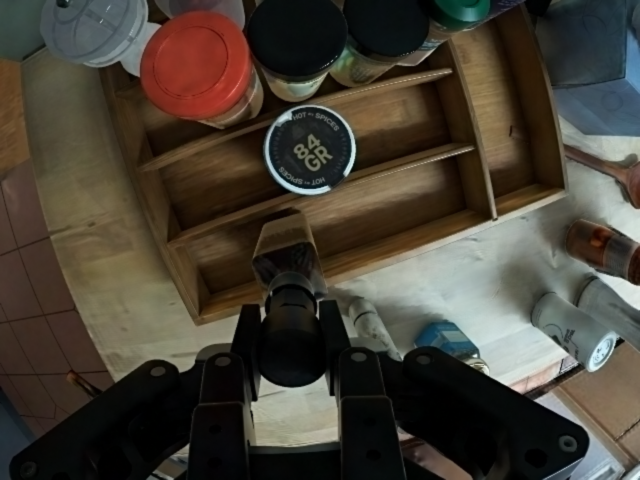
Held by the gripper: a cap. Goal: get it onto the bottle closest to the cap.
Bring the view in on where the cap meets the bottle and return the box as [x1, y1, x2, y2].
[220, 270, 340, 390]
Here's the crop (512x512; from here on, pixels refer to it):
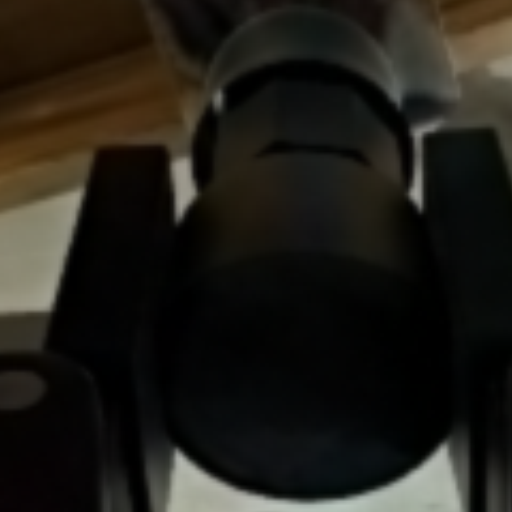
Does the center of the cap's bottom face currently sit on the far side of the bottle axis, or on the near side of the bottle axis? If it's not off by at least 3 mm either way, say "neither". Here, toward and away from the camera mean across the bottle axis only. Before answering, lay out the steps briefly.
Leading end at [303, 267], bottle at [305, 231]
Gap along the axis ≈ 9.7 mm
Pushed straight on, it lands at [302, 218]
Its miss has a component of 13.0 px to the near side
Scale that way ≈ 8.31 px/mm
Offset = 13.0 / 8.31 = 1.6 mm
So: neither
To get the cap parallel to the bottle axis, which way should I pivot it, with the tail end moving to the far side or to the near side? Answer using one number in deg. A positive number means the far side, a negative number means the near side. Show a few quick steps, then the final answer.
Leading end at [303, 267]
20 mm back along its center line: [307, 391]
If it were straight, that would be at [307, 390]
The difference has a component of 1.0 px to the far side
At about 9.3 px/mm, that's 1.0 / 9.3 = 0.1 mm
Its tail end leans asin(0.1 / 20) = 0° that way
So: 0
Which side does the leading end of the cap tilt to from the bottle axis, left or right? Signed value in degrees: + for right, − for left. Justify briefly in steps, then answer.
Leading end at [303, 267]
20 mm back along its center line: [307, 391]
If it were straight, that would be at [307, 390]
The difference has a component of 0.7 px left
At about 11.87 px/mm, that's 0.7 / 11.87 = 0.1 mm
Its tail end leans asin(0.1 / 20) = 0° that way
So: 0
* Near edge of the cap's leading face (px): [300, 149]
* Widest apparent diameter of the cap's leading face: 267 px
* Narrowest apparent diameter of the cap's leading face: 223 px
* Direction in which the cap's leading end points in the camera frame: [-0.09, -0.27, 0.96]
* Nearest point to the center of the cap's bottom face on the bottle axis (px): [306, 281]
